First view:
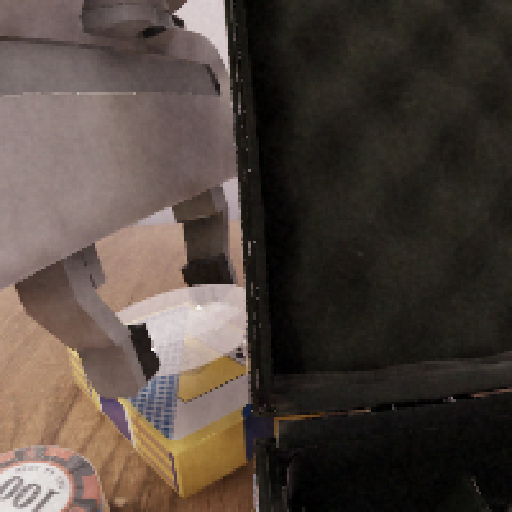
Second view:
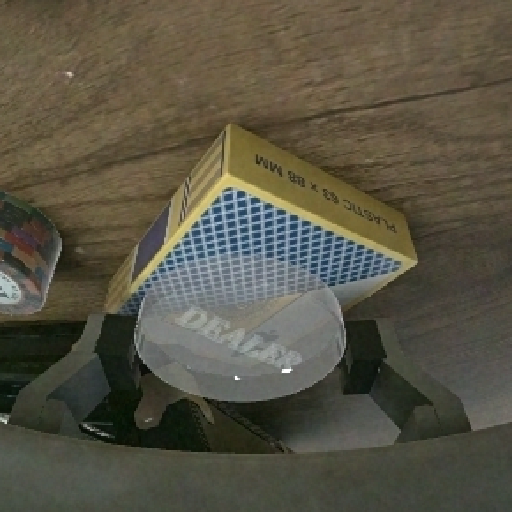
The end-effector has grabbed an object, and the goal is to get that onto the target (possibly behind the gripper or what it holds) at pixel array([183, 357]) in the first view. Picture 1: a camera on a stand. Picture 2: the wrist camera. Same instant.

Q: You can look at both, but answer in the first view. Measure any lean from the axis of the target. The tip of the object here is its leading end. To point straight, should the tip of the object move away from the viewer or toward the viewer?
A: away
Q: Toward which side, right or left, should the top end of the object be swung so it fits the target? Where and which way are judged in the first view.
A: right
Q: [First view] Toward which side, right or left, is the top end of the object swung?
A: left
